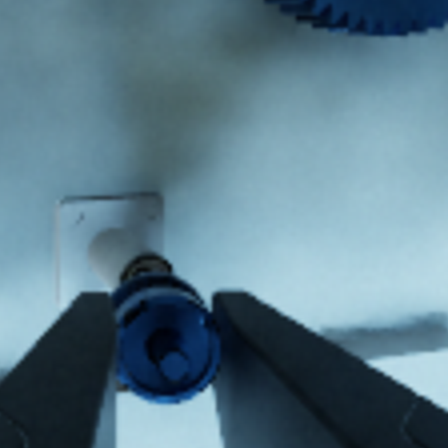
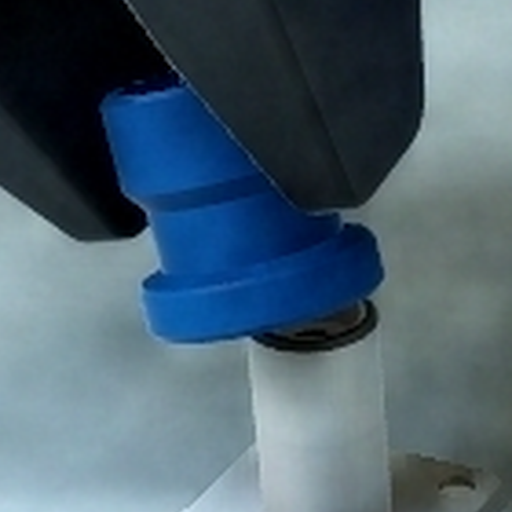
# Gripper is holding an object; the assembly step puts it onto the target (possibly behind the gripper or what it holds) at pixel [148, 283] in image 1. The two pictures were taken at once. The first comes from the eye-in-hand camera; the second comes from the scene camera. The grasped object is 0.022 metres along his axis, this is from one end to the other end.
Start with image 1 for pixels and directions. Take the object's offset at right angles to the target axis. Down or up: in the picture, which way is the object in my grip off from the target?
down
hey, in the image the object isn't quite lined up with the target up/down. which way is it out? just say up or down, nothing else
down
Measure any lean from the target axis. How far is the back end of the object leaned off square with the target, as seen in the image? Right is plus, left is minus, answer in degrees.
-16.3°
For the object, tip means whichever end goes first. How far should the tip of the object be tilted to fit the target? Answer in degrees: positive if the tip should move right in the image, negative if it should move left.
-16.3°
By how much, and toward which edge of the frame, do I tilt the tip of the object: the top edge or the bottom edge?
9.3° toward the top edge
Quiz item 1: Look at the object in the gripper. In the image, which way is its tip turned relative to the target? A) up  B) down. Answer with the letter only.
B
